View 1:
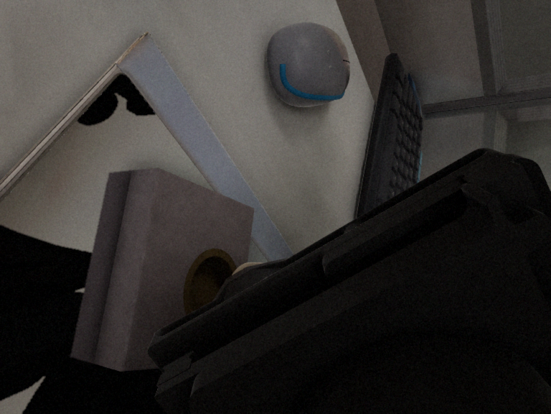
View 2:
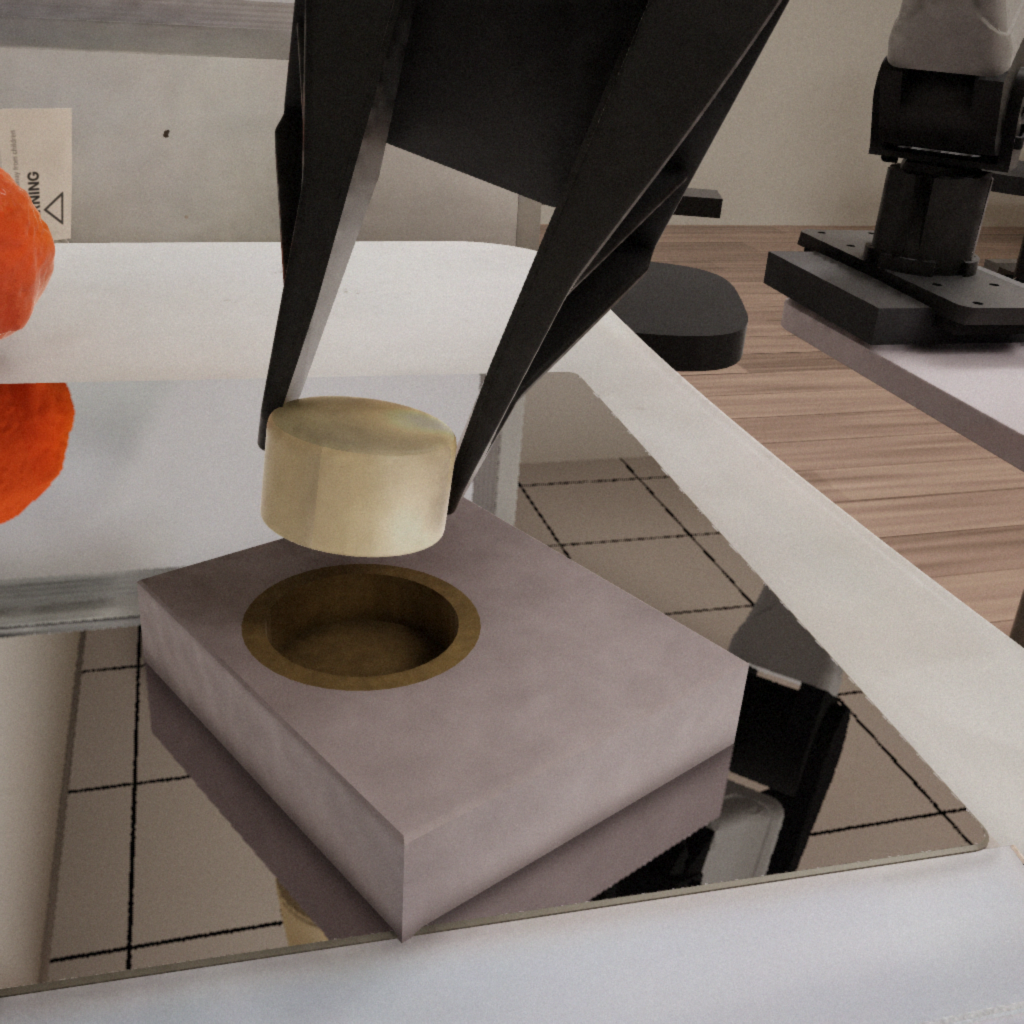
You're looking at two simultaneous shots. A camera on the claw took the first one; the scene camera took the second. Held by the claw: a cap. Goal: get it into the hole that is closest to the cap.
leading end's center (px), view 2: (353, 519)
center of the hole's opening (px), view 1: (213, 290)
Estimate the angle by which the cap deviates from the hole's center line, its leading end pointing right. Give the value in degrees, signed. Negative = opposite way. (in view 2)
-5.9
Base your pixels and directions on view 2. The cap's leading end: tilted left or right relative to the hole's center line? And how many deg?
left, 5.9°
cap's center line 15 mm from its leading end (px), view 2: (363, 432)
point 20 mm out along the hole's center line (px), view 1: (246, 293)
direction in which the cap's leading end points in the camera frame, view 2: [-0.16, 0.92, 0.35]
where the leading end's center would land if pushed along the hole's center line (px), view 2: (353, 624)
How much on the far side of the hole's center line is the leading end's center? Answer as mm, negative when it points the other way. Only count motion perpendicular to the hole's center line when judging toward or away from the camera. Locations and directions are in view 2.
-1.0
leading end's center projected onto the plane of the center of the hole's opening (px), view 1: (215, 290)
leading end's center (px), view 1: (248, 294)
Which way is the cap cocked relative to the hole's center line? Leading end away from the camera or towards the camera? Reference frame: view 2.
towards
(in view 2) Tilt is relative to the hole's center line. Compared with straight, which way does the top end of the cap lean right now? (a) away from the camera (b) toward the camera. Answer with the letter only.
a
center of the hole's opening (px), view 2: (362, 621)
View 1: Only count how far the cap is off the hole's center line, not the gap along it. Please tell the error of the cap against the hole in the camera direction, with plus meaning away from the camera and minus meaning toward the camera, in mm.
+1.9 mm
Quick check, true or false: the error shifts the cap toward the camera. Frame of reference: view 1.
False
